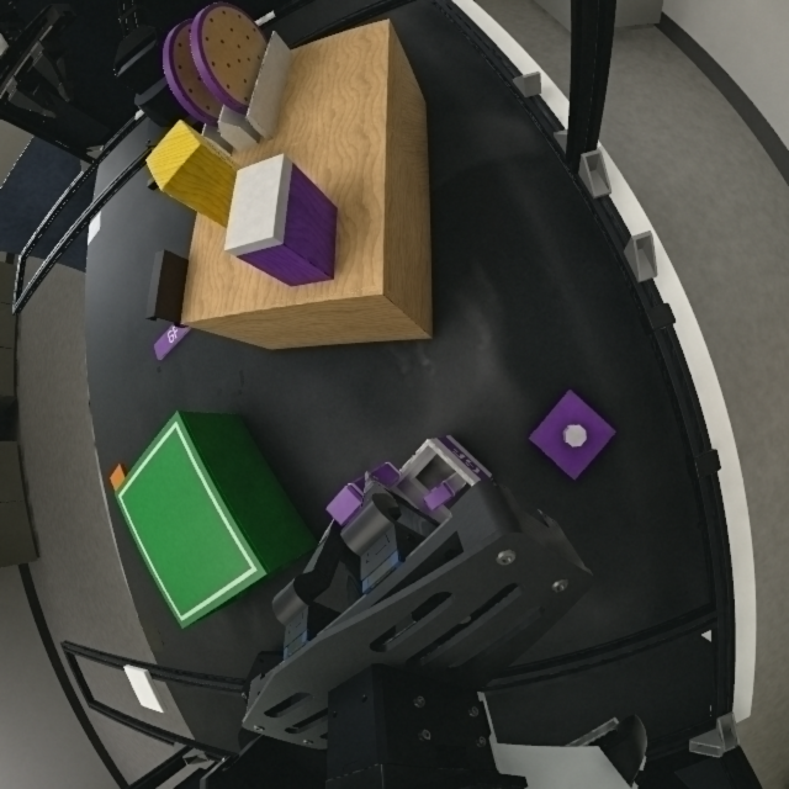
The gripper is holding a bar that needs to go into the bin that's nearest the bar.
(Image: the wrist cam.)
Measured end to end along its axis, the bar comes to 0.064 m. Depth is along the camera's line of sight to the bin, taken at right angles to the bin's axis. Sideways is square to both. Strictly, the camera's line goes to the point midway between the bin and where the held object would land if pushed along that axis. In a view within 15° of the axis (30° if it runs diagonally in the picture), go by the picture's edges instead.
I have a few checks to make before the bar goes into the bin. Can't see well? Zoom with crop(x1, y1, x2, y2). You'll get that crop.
crop(290, 360, 520, 590)
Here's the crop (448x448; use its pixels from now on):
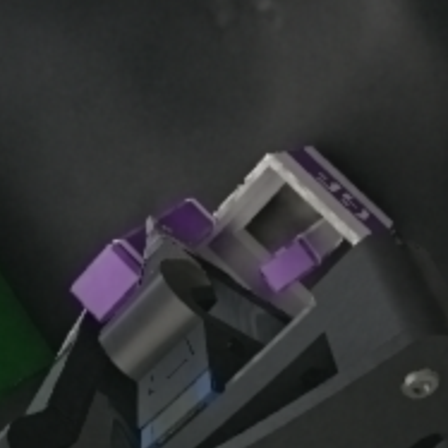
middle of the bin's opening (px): x=272, y=256
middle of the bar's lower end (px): x=189, y=228
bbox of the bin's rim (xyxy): [185, 164, 364, 344]
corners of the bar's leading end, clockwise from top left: x=193, y=193, x=222, y=221, x=184, y=262, x=156, y=235
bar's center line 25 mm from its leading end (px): x=161, y=247
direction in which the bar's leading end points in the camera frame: [0.31, -0.03, 0.95]
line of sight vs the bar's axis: 24°
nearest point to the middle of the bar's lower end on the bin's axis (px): x=262, y=263
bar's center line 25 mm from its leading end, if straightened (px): x=161, y=239
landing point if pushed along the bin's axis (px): x=202, y=223
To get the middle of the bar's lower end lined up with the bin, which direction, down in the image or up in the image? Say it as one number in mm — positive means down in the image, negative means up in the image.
21.4
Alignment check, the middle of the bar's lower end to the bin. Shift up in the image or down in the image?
down
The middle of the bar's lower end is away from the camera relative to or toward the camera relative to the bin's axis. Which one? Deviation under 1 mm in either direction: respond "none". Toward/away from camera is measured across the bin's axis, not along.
away
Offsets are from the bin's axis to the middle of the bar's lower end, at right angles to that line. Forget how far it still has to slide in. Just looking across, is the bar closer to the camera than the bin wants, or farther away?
farther away
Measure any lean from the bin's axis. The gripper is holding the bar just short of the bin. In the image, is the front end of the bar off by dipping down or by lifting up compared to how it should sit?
up
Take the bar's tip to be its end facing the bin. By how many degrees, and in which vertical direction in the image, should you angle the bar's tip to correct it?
5° down
